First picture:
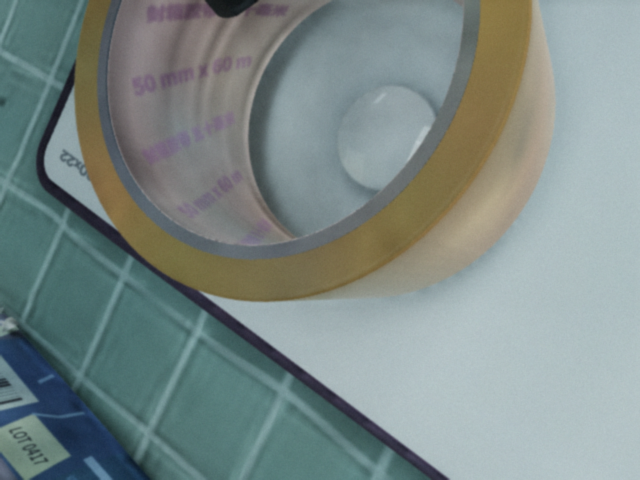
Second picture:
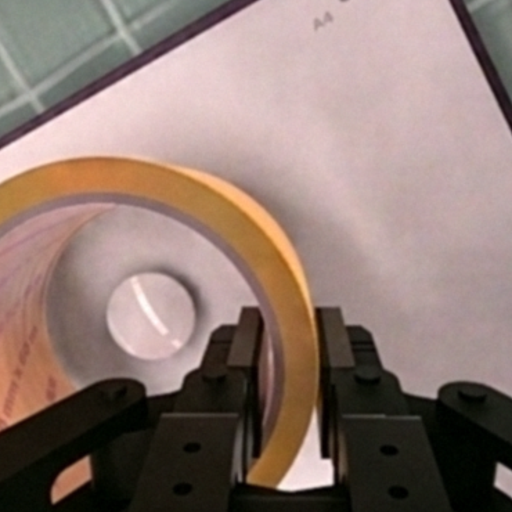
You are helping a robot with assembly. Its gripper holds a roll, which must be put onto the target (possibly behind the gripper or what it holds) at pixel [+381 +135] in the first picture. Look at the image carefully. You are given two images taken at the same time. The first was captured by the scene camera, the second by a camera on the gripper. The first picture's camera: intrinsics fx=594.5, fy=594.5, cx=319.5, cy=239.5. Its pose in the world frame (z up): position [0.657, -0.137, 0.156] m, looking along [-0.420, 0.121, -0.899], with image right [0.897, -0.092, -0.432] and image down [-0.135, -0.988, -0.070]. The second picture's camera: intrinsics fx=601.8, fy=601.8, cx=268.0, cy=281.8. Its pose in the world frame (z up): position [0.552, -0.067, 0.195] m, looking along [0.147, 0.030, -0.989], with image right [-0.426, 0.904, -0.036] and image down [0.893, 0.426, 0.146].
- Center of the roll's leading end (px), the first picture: (366, 121)
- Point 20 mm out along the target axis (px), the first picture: (353, 116)
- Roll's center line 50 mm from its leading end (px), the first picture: (275, 55)
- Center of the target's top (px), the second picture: (148, 318)
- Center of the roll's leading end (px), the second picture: (161, 317)
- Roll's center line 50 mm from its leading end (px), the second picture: (116, 362)
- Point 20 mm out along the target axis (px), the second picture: (132, 332)
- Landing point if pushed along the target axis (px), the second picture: (162, 315)
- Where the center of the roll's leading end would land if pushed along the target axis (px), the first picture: (370, 123)

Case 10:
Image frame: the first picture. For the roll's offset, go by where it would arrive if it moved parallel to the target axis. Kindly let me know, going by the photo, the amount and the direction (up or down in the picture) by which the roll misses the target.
Up, 3.6 mm

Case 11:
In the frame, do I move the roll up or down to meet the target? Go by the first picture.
down

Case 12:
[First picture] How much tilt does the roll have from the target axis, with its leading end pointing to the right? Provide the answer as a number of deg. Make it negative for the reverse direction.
-1

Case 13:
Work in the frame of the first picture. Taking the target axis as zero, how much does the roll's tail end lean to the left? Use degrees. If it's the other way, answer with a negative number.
-1
